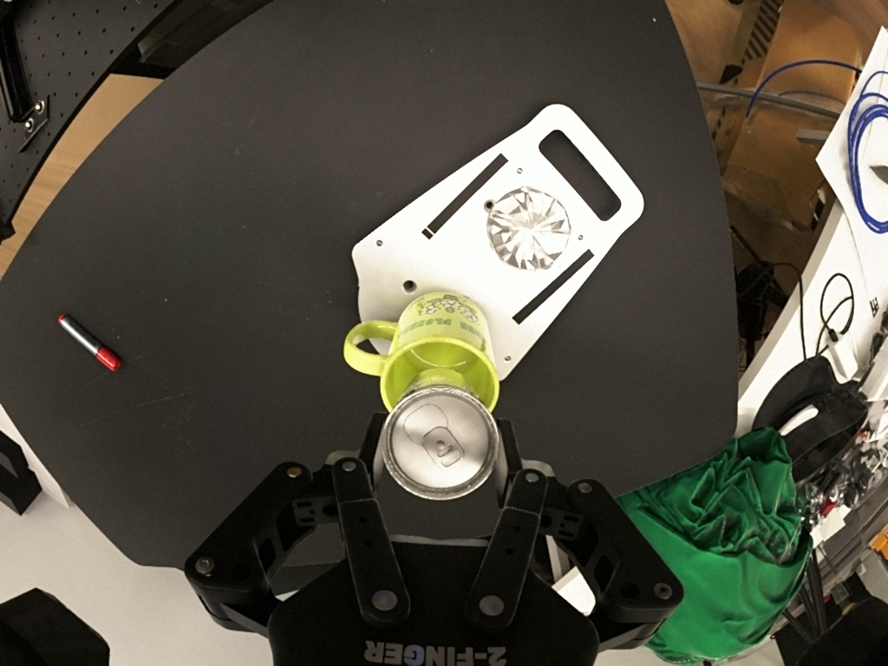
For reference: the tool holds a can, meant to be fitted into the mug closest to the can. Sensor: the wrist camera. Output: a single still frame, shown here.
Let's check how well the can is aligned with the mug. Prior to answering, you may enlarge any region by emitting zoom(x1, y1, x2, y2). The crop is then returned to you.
zoom(220, 286, 600, 666)
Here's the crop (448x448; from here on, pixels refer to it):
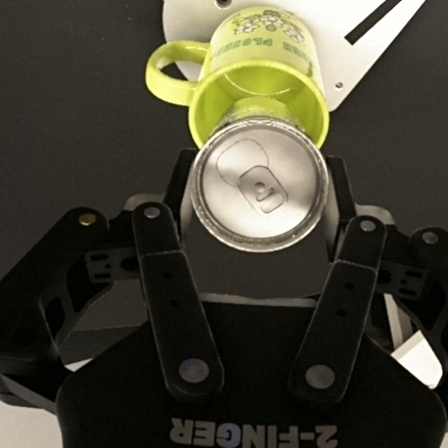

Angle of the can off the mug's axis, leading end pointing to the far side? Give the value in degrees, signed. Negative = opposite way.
26

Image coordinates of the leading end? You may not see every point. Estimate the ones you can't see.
(258, 138)

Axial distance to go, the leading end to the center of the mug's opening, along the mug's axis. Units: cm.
1.44 cm

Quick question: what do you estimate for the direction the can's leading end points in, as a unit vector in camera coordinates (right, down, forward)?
[-0.01, 0.00, 1.00]

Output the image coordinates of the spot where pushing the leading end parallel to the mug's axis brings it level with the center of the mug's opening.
(259, 124)

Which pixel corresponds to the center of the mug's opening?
(258, 124)

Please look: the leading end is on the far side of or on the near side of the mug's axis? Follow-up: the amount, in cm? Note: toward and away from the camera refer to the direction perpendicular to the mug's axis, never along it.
far side, 0.02 cm
